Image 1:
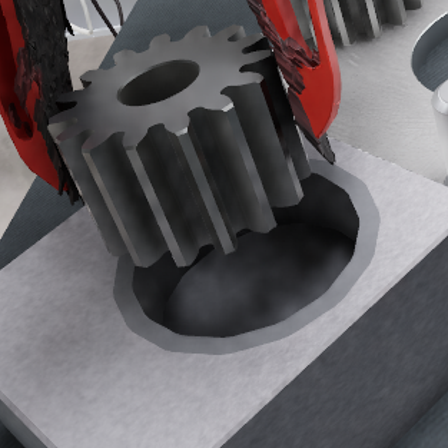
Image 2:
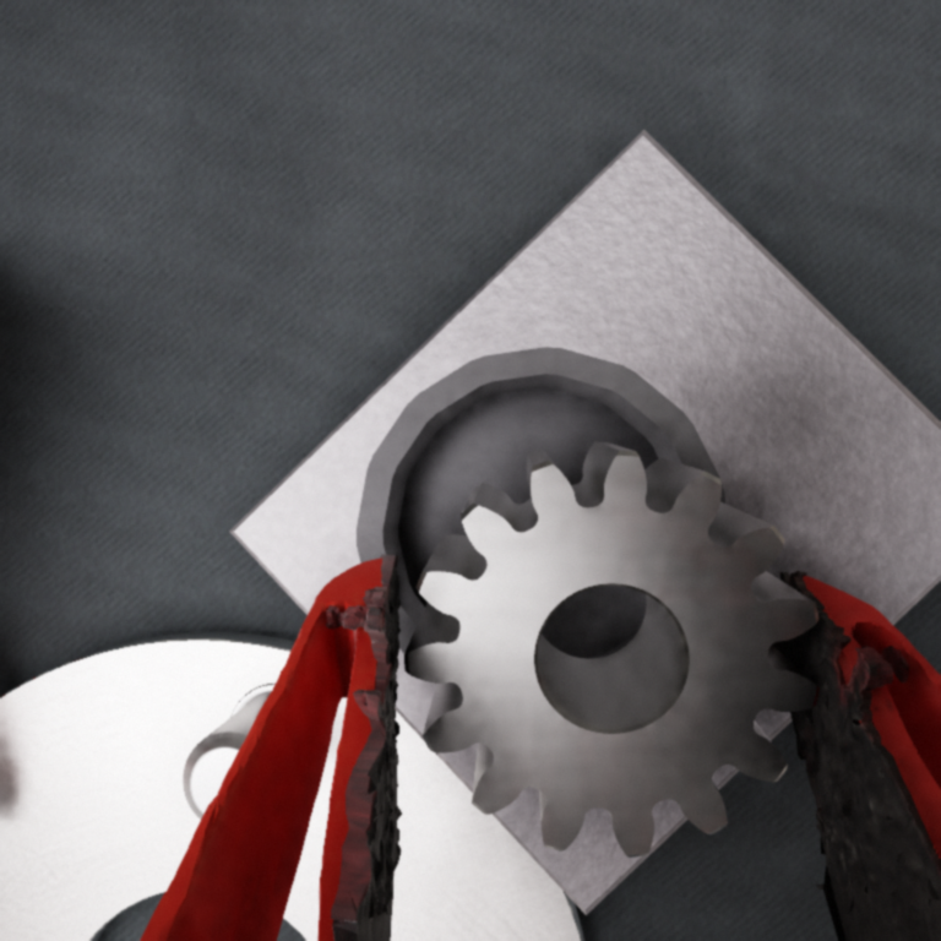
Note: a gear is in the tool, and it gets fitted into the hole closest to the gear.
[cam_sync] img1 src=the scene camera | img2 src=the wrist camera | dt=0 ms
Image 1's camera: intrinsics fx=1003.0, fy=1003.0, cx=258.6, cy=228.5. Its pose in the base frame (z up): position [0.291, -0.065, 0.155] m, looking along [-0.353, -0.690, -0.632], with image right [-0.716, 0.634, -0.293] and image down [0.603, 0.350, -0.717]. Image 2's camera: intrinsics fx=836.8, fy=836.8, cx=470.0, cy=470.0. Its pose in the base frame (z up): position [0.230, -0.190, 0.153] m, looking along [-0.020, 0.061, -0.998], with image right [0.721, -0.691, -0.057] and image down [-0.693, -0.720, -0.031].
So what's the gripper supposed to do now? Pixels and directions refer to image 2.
Tilt the gear's back end 6° toward the top of the picture, pivoting on its leading end. Shift the gear 6 mm left and 9 mm toward the top of the picture. Then push it straight in.
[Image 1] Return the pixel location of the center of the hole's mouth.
(243, 246)
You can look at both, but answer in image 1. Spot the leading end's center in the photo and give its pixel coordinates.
(204, 197)
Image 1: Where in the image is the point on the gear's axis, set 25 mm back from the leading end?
(159, 85)
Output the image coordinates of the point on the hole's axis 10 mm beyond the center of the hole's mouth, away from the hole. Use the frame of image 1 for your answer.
(226, 207)
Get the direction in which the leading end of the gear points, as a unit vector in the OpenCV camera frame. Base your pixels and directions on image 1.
[0.29, 0.78, 0.55]
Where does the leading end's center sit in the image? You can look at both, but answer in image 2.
(588, 602)
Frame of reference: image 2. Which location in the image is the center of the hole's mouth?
(540, 532)
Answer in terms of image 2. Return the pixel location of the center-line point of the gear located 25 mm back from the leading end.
(610, 657)
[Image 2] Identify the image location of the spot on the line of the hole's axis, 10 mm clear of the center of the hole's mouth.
(542, 535)
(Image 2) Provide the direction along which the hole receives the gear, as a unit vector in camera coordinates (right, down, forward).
[0.06, 0.03, 1.00]
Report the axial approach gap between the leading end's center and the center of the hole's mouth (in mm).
6 mm
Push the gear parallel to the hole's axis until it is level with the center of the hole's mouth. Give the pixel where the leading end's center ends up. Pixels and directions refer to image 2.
(584, 596)
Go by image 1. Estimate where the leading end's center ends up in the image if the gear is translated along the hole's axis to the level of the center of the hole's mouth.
(215, 221)
